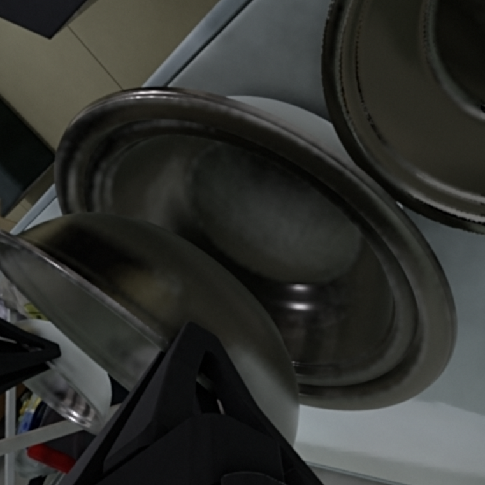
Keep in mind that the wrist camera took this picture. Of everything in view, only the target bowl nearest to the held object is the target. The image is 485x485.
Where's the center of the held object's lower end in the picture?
(192,295)
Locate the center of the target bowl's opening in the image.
(220,288)
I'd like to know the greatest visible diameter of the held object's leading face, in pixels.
219 px
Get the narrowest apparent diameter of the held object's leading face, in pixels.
72 px
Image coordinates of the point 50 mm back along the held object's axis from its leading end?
(139,360)
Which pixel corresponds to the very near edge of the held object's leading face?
(214,256)
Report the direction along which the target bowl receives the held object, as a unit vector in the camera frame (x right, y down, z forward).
[0.54, -0.75, 0.38]
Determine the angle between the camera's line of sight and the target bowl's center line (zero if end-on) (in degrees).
60°
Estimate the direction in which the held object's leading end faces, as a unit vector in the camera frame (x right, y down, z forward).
[0.62, -0.75, 0.24]
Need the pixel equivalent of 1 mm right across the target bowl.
1.6
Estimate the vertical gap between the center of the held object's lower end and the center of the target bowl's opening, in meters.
0.0169 m
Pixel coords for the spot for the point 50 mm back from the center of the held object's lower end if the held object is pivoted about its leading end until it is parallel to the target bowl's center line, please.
(146,361)
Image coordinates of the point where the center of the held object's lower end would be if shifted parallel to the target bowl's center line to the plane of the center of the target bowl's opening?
(207,275)
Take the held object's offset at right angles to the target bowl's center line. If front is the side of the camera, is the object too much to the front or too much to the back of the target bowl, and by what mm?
Too much to the front, 3.9 mm.
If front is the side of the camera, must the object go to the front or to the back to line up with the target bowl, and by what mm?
To the back, 3.9 mm.
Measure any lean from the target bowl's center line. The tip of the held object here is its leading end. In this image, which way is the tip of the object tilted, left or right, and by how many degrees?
Right, 4 degrees
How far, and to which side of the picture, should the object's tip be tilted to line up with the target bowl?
4° to the left
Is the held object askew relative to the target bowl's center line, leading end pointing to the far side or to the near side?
Near side
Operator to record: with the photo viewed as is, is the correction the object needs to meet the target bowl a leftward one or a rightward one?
Rightward
